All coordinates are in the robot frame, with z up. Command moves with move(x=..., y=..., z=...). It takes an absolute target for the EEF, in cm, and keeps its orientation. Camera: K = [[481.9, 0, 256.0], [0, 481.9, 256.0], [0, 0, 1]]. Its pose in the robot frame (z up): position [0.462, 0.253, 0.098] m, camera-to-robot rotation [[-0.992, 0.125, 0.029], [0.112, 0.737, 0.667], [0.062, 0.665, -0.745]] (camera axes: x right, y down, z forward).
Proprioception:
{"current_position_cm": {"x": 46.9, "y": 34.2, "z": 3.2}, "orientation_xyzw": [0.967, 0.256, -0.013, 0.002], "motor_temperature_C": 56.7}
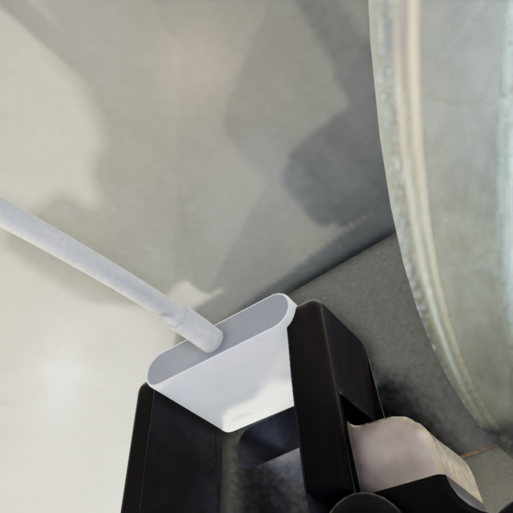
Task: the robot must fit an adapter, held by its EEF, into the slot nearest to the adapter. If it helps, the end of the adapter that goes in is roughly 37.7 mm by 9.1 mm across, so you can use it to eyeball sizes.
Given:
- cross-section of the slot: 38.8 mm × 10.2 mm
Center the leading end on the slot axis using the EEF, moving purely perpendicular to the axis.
move(x=46.7, y=34.1, z=3.9)

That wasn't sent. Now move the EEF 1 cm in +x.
move(x=47.9, y=34.2, z=3.2)
